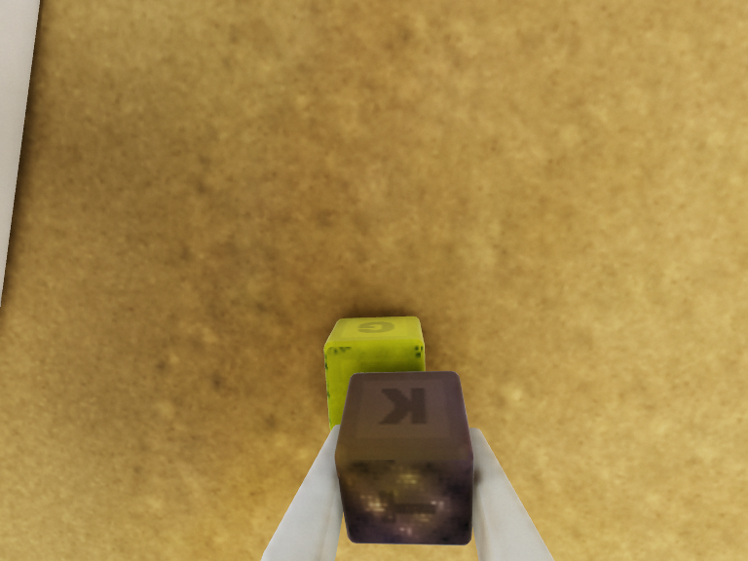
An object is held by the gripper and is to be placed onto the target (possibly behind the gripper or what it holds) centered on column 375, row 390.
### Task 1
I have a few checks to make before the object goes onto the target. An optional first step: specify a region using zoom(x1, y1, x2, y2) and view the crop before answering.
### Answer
zoom(280, 270, 570, 560)
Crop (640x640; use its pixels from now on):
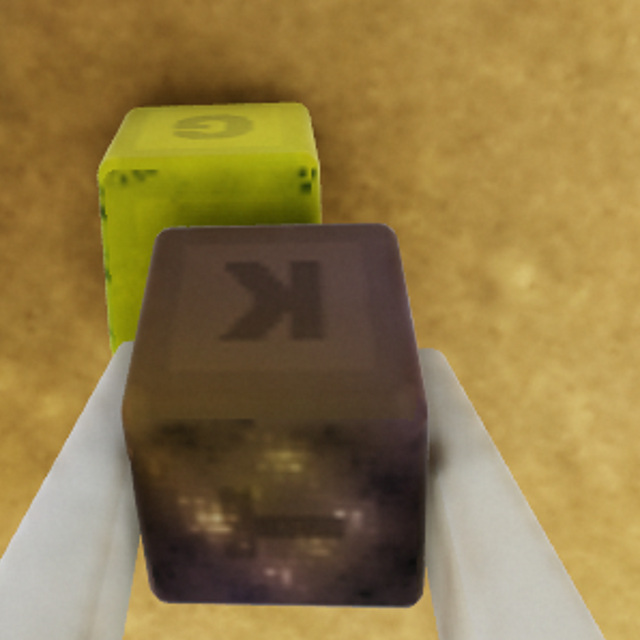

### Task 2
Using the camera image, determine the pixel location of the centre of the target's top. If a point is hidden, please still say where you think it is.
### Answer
(211, 266)

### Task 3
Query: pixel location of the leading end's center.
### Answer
(279, 310)

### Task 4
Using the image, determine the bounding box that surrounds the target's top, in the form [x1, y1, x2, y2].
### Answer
[97, 161, 321, 366]

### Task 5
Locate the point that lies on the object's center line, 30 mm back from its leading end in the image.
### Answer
(278, 474)

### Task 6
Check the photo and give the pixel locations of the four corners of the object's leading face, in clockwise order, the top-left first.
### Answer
(156, 221), (393, 216), (393, 393), (178, 393)

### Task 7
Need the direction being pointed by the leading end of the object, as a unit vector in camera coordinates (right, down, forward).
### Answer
[0.07, -0.42, 0.90]

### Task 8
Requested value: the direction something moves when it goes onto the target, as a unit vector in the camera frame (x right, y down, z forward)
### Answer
[0.06, -0.17, 0.98]

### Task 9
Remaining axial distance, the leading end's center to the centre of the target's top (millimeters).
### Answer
4.7 mm

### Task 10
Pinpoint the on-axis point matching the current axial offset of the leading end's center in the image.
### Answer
(209, 279)

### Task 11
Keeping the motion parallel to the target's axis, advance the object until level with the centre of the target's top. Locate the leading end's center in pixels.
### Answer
(278, 296)

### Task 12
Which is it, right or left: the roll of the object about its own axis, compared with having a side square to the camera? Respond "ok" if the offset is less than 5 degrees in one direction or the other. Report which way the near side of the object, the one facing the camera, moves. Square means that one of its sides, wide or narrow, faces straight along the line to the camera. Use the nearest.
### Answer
ok

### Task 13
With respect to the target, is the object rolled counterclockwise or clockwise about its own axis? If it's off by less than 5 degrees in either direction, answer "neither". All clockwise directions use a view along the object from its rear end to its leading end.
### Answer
neither

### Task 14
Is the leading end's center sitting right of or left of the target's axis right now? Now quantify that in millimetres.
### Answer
right, 11.2 mm

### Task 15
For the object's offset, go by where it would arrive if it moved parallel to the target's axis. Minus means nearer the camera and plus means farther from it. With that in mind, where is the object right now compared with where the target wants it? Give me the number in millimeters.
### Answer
+4.7 mm

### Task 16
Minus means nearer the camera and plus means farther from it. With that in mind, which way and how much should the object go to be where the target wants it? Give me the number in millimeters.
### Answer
-4.7 mm

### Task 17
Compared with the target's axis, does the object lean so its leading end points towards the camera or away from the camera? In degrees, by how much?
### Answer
towards, 15 degrees

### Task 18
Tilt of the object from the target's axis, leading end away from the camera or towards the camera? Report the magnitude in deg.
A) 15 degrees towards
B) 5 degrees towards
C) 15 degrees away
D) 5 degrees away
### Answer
A

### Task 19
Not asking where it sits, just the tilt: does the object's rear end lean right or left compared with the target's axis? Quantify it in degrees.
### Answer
left, 1 degree

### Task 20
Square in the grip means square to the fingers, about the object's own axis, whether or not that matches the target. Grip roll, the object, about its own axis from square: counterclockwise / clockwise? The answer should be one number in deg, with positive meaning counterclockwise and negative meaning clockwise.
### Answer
+3

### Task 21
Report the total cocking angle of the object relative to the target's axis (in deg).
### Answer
15 degrees
